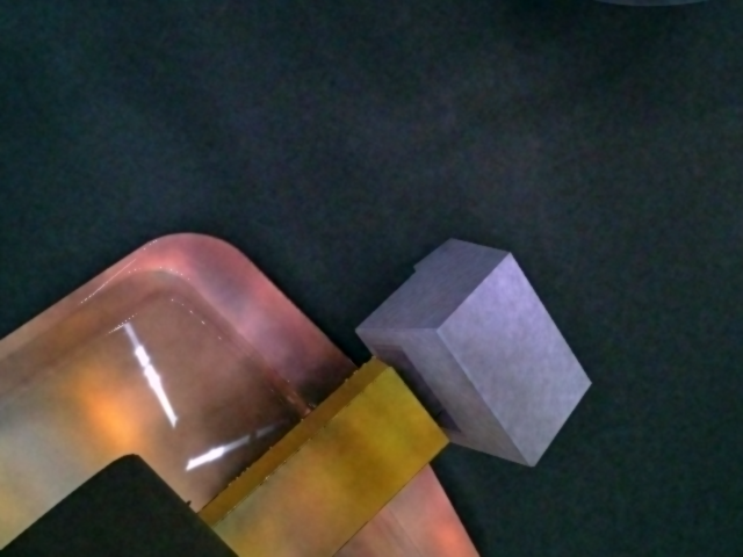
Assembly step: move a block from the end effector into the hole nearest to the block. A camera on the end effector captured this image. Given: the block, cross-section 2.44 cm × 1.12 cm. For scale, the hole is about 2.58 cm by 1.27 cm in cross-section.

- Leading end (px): (411, 397)
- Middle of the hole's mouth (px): (417, 389)
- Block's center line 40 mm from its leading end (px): (278, 521)
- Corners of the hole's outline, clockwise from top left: (374, 348), (402, 350), (462, 432), (430, 424)
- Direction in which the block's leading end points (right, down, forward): [0.75, -0.63, 0.21]
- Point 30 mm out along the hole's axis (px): (330, 486)
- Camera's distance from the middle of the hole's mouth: 12.5 cm
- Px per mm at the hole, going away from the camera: 1.5
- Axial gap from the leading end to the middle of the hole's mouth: 0.3 cm
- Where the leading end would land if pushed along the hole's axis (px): (420, 387)
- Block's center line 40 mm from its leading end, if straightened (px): (285, 537)
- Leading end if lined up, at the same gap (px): (409, 399)
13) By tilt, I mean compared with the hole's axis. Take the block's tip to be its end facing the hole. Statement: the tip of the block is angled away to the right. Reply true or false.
true
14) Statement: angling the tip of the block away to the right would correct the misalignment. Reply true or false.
false
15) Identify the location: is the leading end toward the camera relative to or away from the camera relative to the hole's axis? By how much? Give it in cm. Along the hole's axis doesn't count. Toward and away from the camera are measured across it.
Toward, 0.2 cm
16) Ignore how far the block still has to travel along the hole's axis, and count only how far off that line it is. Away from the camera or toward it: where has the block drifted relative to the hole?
Toward it
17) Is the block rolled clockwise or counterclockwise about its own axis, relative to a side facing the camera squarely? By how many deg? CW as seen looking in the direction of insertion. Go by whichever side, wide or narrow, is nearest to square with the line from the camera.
Clockwise, 29 deg
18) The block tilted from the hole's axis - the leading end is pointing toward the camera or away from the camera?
Toward
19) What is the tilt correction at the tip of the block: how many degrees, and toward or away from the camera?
13° away from the camera
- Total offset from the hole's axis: 0.2 cm
